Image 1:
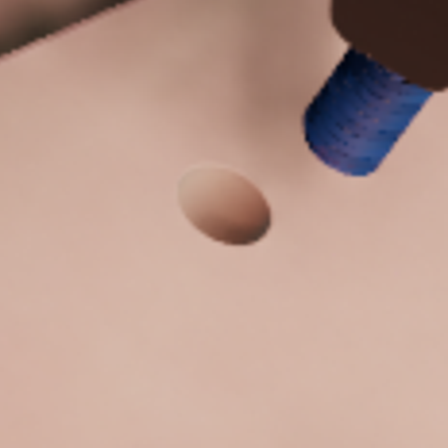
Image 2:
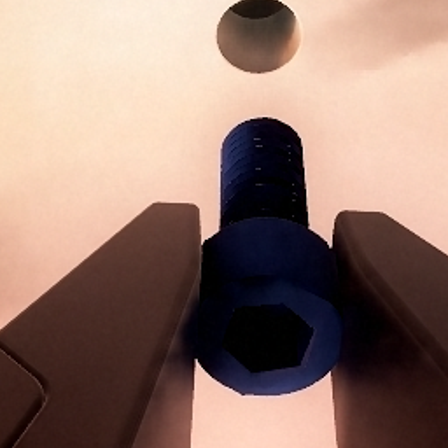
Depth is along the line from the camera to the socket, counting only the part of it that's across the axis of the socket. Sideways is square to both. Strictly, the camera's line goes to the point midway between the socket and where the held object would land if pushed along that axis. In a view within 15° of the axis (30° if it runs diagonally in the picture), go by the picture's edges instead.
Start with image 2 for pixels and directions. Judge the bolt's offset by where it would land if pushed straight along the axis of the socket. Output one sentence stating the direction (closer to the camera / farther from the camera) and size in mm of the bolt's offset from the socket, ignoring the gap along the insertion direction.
The bolt is 5.4 mm farther from the camera.
